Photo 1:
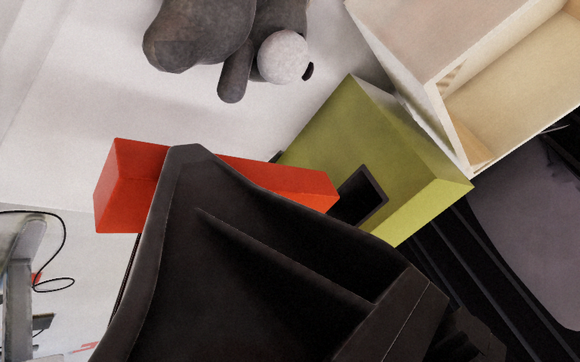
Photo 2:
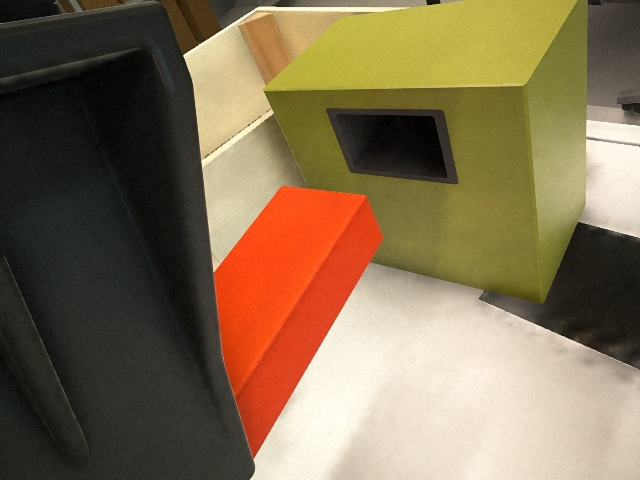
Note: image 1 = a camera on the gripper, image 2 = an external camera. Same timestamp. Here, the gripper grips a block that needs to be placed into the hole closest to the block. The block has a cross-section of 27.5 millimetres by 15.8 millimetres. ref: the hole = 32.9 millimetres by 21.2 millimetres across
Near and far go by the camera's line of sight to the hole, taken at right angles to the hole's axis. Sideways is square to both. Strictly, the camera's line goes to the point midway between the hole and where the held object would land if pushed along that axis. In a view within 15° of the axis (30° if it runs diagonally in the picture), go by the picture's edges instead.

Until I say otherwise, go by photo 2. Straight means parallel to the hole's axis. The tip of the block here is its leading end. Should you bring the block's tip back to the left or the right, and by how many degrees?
The right, 3°

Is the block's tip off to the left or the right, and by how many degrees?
The left, 3°

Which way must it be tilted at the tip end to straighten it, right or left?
right

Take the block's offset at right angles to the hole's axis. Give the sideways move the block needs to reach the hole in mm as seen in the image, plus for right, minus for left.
+1.6 mm

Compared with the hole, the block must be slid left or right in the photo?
Right

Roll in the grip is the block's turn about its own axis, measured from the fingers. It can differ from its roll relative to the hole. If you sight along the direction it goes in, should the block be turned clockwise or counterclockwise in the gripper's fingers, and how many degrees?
Counterclockwise, 7 degrees

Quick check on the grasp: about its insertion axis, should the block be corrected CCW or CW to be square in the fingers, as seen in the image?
CCW

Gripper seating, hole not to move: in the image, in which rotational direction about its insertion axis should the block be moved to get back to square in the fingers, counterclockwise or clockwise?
Counterclockwise
